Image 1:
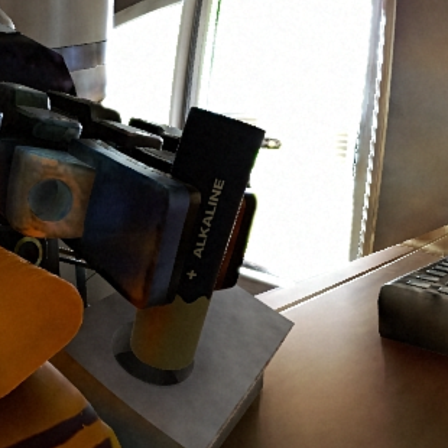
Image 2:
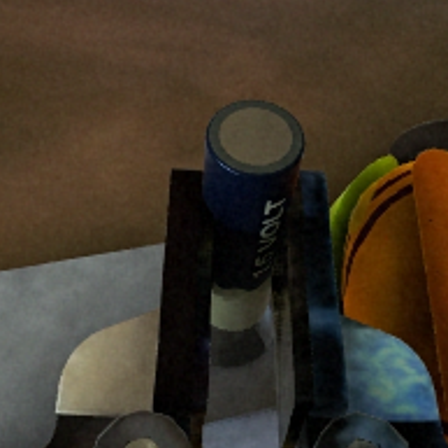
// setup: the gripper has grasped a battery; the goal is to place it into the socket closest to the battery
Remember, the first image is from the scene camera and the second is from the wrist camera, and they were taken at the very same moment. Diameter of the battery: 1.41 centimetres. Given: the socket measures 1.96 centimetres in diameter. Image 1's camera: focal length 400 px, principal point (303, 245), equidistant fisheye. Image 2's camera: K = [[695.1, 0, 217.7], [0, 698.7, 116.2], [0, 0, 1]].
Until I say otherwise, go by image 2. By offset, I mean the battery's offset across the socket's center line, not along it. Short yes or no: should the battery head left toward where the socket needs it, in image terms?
Yes
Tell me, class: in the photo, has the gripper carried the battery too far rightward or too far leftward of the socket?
It has carried it too far rightward.
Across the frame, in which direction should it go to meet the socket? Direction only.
left
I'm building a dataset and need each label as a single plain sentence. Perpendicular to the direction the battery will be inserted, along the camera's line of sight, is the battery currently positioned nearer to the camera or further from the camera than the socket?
It is positioned further from the camera.
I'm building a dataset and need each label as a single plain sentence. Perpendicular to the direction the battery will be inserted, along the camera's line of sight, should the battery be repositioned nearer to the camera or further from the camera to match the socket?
It should be repositioned nearer to the camera.
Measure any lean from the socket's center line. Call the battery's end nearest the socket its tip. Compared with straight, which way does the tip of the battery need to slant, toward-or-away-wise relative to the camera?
Toward the camera
